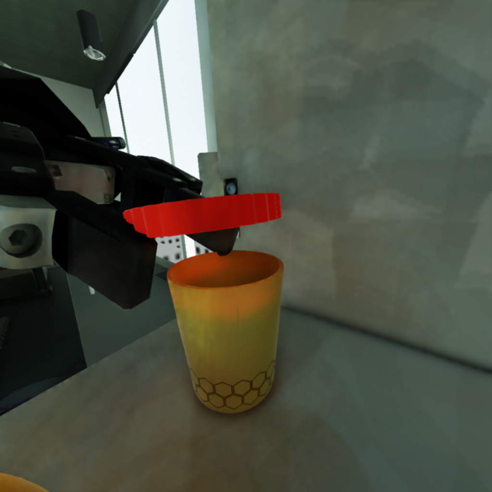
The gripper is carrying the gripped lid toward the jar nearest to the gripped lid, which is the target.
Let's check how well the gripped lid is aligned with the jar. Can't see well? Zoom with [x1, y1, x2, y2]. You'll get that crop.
[80, 110, 370, 400]
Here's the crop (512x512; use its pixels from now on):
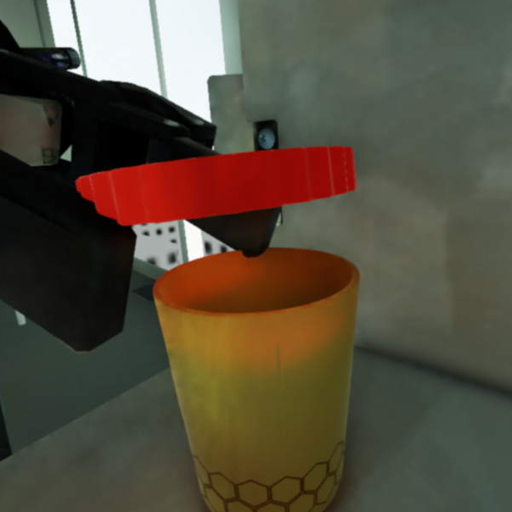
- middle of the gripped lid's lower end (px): [229, 203]
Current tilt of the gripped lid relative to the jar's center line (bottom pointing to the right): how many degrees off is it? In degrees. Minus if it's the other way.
4
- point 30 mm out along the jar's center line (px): [249, 134]
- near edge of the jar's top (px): [266, 315]
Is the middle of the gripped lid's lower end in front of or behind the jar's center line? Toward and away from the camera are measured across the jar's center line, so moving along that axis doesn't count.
in front
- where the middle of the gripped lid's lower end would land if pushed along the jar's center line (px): [235, 282]
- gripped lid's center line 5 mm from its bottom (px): [225, 178]
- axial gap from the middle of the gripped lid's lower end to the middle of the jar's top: 16.6 mm
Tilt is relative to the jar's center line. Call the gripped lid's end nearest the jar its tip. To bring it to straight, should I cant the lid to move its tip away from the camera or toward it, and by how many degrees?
Tip away from the camera, 4°
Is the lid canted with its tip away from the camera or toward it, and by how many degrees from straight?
Tip toward the camera, 4°
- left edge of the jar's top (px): [154, 281]
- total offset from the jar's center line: 7.4 mm
